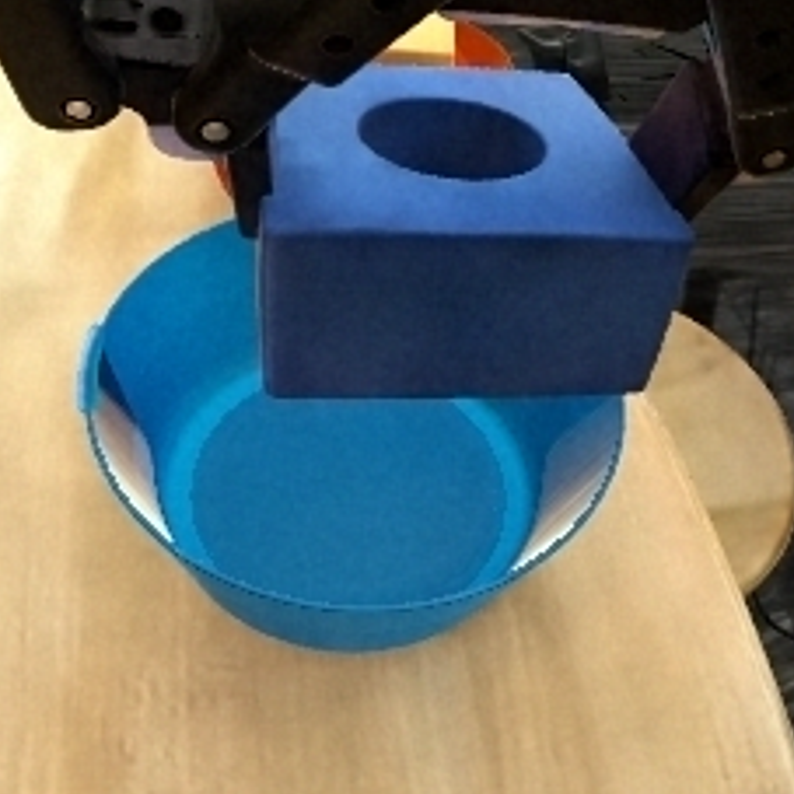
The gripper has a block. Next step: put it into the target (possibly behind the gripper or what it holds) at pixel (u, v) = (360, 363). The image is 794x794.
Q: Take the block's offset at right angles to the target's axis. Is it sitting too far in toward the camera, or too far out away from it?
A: Too far out away from it
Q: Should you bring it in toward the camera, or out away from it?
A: In toward the camera
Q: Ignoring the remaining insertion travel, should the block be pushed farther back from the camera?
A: No.
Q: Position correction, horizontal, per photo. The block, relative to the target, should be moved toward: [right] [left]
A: Left
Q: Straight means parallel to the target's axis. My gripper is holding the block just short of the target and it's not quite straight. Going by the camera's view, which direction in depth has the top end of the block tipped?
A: Away from the camera
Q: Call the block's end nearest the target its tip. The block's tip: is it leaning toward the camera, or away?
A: toward
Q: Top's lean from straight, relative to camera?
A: 7° away from the camera.
